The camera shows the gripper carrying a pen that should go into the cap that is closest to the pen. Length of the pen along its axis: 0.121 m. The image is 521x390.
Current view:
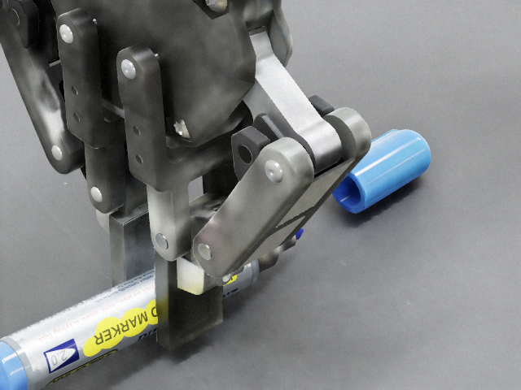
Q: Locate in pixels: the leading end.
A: [302, 229]
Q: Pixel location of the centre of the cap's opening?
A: [346, 190]
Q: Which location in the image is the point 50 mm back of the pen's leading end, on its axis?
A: [186, 285]
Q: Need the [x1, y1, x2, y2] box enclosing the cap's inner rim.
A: [333, 172, 360, 207]
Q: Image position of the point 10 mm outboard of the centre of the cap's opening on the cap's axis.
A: [326, 202]
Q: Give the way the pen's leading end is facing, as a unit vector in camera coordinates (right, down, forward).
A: [0.74, -0.33, 0.59]
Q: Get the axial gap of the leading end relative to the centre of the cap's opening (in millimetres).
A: 25.5 mm
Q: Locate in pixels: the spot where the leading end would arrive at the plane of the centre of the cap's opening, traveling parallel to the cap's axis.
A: [355, 197]
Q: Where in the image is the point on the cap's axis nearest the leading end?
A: [293, 222]
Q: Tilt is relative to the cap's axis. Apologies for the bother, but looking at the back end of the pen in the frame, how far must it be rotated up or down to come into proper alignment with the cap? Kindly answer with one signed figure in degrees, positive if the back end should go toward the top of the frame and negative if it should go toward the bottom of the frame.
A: -5°
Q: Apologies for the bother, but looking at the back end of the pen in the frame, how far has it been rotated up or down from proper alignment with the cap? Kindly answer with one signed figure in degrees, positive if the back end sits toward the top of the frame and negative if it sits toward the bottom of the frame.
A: +5°
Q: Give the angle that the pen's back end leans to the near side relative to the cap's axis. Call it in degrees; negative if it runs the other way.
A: 4
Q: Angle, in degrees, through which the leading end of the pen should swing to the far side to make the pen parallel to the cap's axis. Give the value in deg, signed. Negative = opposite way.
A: -4
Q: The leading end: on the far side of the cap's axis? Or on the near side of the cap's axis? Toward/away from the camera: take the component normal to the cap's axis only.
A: near side
